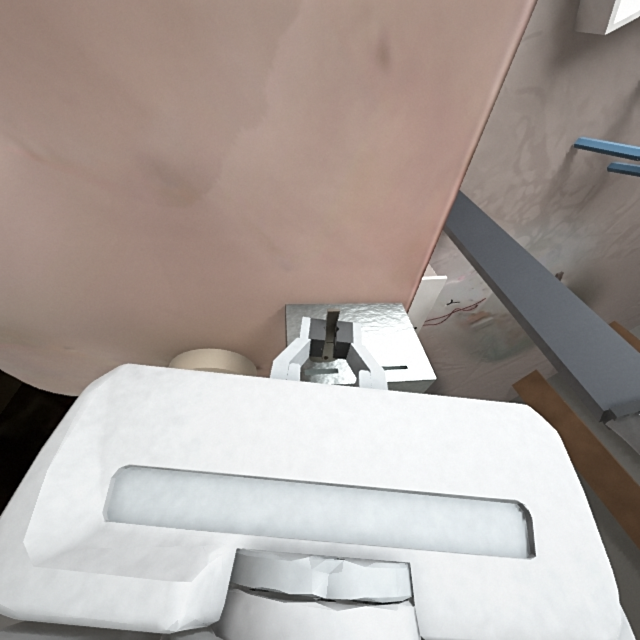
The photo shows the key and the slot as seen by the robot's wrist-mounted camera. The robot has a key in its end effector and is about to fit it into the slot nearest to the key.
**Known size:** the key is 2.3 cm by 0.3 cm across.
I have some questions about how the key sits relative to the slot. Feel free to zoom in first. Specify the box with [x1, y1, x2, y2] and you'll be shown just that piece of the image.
[280, 280, 380, 380]
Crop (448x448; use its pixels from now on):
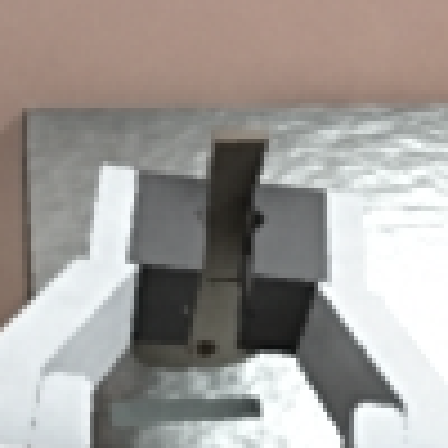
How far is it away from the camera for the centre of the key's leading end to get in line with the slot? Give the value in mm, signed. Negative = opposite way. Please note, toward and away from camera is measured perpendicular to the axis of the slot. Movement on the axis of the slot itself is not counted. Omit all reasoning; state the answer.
-8.1
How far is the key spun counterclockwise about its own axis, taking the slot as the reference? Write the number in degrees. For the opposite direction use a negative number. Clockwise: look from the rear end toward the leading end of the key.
0
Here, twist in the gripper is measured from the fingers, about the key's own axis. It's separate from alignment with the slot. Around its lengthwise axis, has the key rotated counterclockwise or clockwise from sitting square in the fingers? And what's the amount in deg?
11° counterclockwise
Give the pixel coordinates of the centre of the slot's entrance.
(187, 410)
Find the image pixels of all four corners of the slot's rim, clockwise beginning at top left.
(109, 402), (259, 394), (264, 418), (111, 426)
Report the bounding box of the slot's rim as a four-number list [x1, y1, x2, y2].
[109, 394, 264, 426]
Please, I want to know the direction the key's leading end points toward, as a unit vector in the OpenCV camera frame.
[-0.09, 0.65, 0.75]
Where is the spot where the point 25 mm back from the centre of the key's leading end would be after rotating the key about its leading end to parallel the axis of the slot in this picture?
(216, 268)
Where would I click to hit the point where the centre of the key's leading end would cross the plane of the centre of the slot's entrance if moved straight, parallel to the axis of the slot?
(195, 367)
